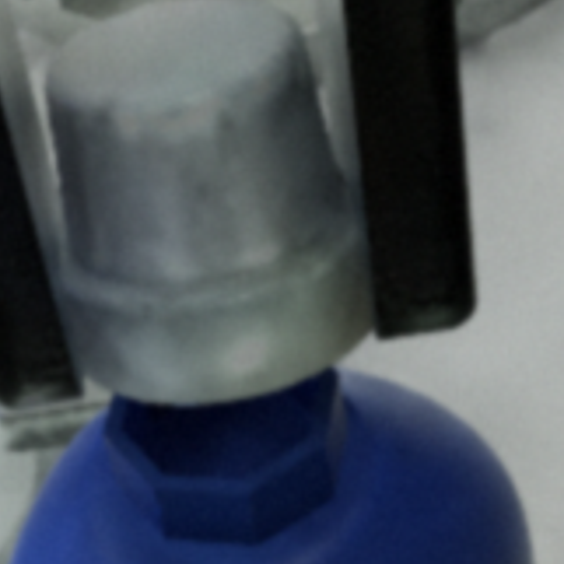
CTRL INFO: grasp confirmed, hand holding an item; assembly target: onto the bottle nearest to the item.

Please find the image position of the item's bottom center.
[225, 319]

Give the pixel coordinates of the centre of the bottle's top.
[220, 401]

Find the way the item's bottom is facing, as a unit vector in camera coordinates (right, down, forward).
[0.23, 0.85, 0.48]

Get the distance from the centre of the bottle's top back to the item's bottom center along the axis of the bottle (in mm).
10 mm

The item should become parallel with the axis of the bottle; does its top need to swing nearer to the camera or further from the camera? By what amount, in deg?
nearer, 14°

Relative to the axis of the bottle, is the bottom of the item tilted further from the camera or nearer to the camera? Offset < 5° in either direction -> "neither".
nearer

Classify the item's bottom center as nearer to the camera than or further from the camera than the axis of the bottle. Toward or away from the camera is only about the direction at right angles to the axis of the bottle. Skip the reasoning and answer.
nearer

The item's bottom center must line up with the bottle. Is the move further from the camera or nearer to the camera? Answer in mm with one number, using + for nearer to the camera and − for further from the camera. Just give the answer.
-1
